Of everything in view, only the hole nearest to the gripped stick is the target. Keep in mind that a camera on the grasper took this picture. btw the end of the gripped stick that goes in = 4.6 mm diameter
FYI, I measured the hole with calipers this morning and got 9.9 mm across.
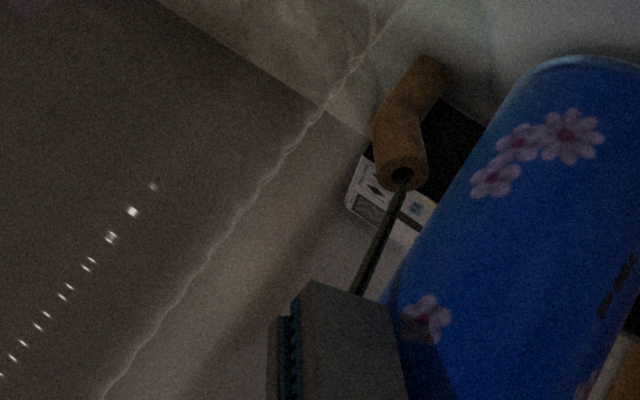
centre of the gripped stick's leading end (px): [407, 178]
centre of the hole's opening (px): [402, 175]
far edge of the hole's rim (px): [404, 183]
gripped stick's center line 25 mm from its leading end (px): [394, 206]
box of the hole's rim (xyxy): [391, 166, 414, 183]
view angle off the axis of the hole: 46 degrees
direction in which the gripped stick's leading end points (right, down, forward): [0.32, -0.45, 0.84]
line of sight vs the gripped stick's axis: 27 degrees
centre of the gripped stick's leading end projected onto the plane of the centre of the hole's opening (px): [405, 165]
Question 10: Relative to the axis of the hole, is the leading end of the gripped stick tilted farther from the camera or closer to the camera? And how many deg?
24 degrees farther
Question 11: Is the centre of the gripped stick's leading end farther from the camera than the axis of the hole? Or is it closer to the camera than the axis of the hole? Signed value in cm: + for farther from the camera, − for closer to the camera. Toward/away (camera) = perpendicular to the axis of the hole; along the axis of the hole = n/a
-0.55
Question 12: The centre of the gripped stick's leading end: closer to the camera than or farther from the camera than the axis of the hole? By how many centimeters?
0.55 cm closer
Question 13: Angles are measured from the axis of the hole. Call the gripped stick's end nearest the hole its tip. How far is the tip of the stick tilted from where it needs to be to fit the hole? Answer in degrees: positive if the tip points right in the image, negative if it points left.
+15°
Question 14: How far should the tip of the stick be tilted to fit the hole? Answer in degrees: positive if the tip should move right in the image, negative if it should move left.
-15°
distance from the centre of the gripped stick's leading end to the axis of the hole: 0.58 cm
